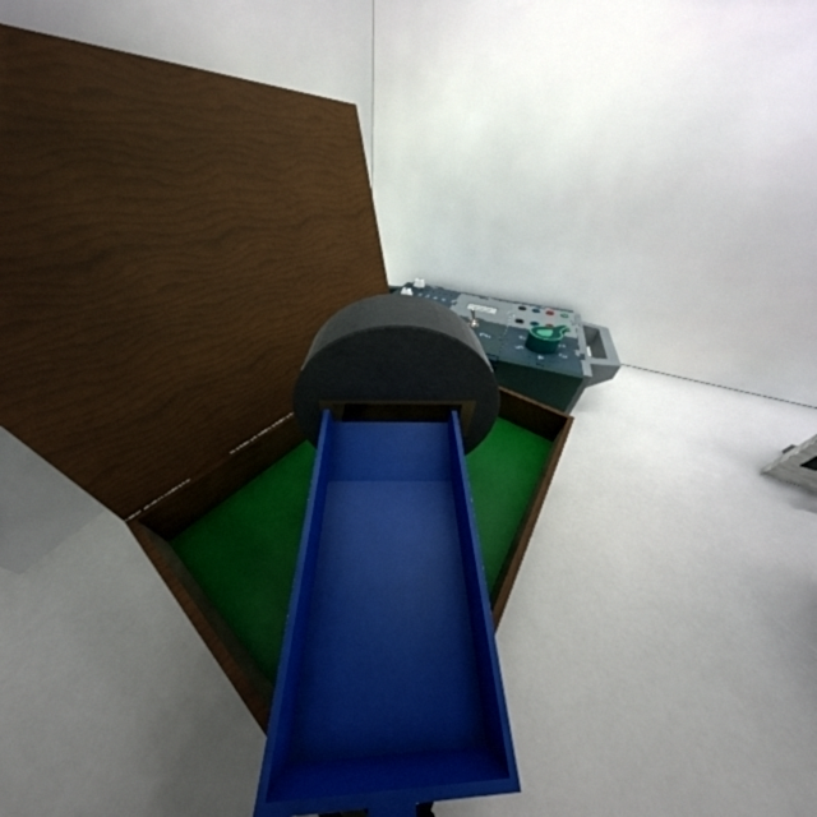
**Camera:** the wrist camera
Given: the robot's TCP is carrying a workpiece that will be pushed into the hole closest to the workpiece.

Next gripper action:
Tilt the workpiece's tail end 12 degrees to the near side, pivoting on its leading end. Move the workpiece 4.6 mm right and 5.1 mm to the far side. Then slide it straight in.
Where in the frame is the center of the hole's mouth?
(398, 420)
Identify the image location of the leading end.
(391, 421)
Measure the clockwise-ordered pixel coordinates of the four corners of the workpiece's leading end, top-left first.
(323, 409), (456, 410), (448, 432), (331, 432)
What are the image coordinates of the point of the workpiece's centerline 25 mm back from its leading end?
(391, 458)
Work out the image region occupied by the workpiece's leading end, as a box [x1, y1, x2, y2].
[323, 409, 456, 432]
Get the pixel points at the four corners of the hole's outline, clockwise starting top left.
(333, 403), (462, 404), (455, 434), (339, 434)
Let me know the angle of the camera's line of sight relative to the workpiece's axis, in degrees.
58
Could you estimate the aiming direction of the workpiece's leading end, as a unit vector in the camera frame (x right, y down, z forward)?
[-0.04, -0.82, 0.58]
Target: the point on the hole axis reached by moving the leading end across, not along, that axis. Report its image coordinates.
(398, 427)
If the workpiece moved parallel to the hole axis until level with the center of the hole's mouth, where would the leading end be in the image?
(391, 414)
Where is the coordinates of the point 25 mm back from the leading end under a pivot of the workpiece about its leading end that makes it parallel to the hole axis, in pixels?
(391, 454)
